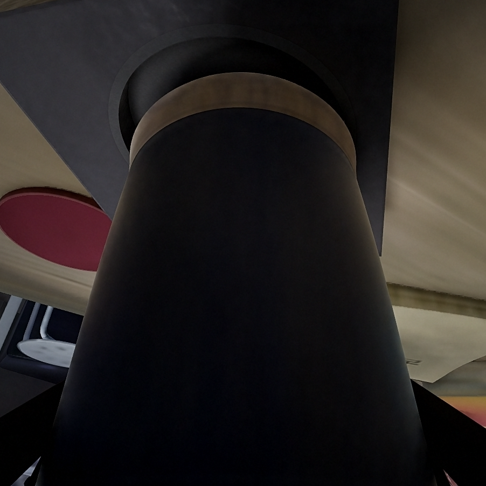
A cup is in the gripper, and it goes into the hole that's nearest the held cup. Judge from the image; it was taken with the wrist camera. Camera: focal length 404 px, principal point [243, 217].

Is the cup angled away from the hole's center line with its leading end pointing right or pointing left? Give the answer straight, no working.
Left
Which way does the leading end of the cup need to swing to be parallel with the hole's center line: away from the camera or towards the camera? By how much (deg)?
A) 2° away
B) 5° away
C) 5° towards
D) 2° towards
C
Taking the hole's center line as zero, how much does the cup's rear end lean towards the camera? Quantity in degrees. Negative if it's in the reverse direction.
5
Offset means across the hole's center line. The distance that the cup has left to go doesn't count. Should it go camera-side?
Yes.
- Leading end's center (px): [243, 170]
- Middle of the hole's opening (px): [231, 145]
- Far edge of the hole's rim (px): [222, 212]
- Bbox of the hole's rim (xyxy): [118, 36, 345, 213]
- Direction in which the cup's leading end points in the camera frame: [0.02, -0.76, 0.65]
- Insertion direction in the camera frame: [0.10, -0.80, 0.59]
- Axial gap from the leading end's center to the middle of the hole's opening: 6.6 mm
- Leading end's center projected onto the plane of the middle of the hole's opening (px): [244, 158]
